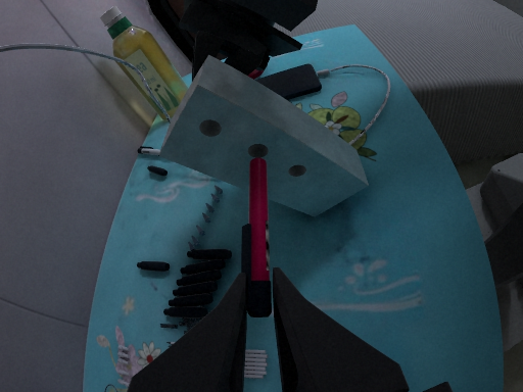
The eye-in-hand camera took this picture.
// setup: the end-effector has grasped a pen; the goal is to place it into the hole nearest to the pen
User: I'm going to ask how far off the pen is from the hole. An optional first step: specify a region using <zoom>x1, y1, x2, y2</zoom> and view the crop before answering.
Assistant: <zoom>190, 100, 310, 220</zoom>
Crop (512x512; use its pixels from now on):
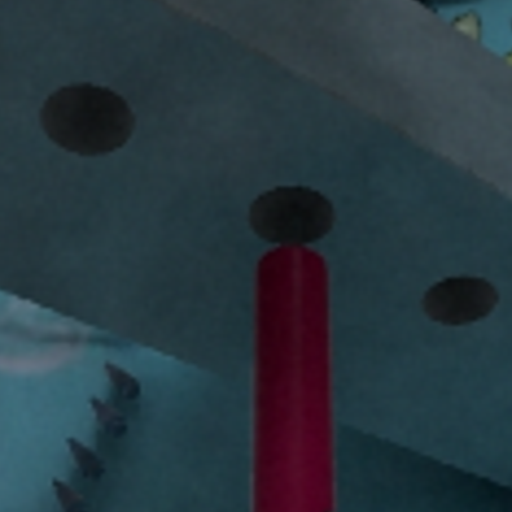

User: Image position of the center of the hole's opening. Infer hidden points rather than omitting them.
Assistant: (291,217)

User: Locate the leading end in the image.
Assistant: (291,265)

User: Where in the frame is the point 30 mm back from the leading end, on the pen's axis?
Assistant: (293,467)

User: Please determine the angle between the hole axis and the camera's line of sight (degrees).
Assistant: 45 degrees

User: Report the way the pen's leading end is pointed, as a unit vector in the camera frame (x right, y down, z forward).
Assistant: [-0.01, -0.89, 0.45]

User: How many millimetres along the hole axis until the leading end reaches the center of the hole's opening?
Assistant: 13.0 mm

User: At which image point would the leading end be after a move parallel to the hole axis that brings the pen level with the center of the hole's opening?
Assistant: (290,198)

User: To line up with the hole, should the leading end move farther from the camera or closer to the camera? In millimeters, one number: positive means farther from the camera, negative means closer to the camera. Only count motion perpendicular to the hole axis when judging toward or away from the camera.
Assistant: 3.9

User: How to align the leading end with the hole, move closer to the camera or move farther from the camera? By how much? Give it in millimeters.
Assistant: Farther, 3.9 mm

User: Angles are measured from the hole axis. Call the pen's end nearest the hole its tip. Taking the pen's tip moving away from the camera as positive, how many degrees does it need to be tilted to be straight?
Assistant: 7°

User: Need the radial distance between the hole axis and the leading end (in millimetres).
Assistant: 3.9 mm
